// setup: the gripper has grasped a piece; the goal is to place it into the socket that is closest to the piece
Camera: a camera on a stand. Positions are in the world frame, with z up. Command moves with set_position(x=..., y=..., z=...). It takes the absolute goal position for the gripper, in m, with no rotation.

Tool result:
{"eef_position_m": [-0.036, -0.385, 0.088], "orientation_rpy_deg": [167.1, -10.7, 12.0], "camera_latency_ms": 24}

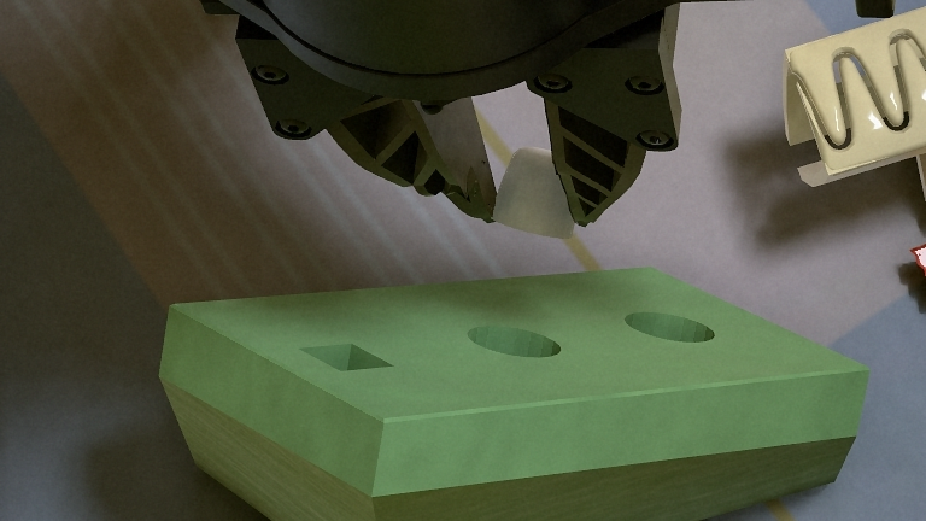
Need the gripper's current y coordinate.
-0.385
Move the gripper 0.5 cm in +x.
set_position(x=-0.031, y=-0.385, z=0.088)
